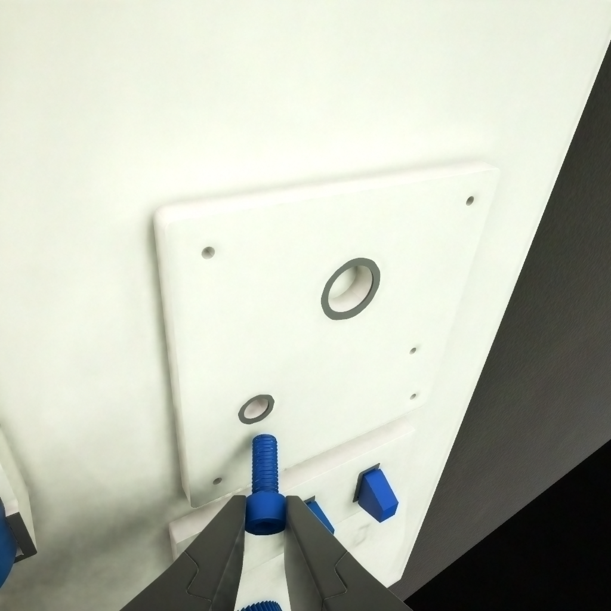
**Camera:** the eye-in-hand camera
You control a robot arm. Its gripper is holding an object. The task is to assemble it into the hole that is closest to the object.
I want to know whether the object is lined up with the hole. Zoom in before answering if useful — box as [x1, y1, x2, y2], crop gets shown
[200, 390, 370, 560]
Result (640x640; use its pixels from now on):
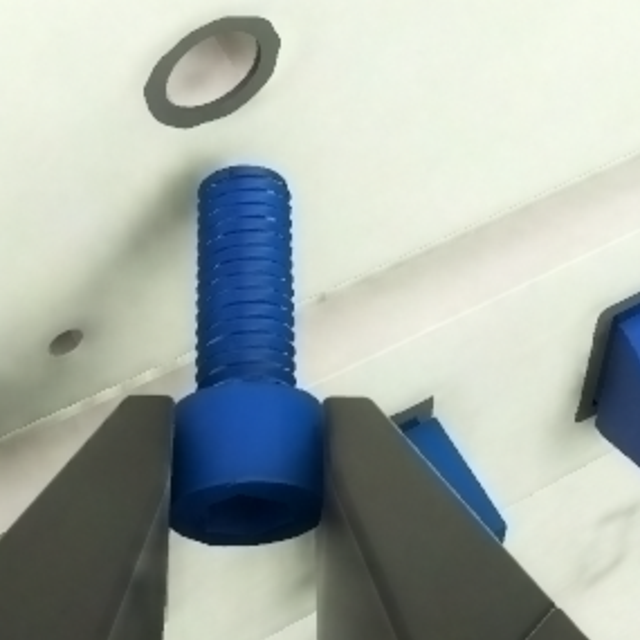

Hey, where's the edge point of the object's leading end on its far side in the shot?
(258, 212)

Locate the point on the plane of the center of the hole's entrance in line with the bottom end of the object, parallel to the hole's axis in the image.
(217, 146)

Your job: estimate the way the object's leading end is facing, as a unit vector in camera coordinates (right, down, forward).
[-0.07, -0.70, 0.71]

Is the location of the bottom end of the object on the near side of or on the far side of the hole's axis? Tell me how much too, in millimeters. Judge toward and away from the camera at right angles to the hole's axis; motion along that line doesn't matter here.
Far side, 9 mm

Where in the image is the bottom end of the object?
(244, 189)

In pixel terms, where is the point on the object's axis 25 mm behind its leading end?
(246, 477)

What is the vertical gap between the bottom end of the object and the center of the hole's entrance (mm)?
5 mm
